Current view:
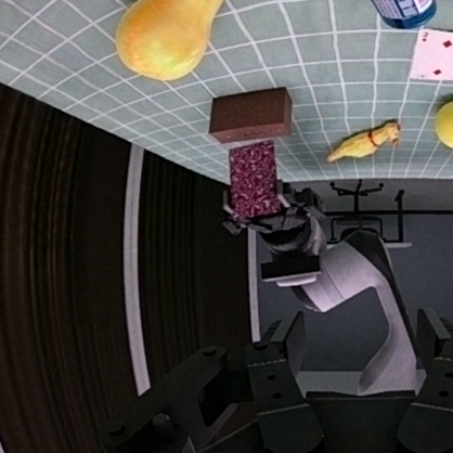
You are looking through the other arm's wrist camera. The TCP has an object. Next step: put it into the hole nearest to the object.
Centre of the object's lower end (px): (250, 143)
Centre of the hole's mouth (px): (253, 134)
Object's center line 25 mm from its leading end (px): (252, 163)
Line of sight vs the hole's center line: 67°
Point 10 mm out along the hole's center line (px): (252, 141)
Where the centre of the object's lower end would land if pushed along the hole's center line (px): (251, 131)
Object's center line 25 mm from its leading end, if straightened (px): (249, 163)

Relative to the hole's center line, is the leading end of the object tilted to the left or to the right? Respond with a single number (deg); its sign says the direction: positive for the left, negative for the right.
+7

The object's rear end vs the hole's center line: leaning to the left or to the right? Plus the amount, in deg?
7° right

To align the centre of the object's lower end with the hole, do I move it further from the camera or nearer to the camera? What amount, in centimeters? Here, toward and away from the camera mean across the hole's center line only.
Hard to tell from this view: somewhere between 0.30 cm nearer and 1.20 cm further. A closer look or another angle would help.
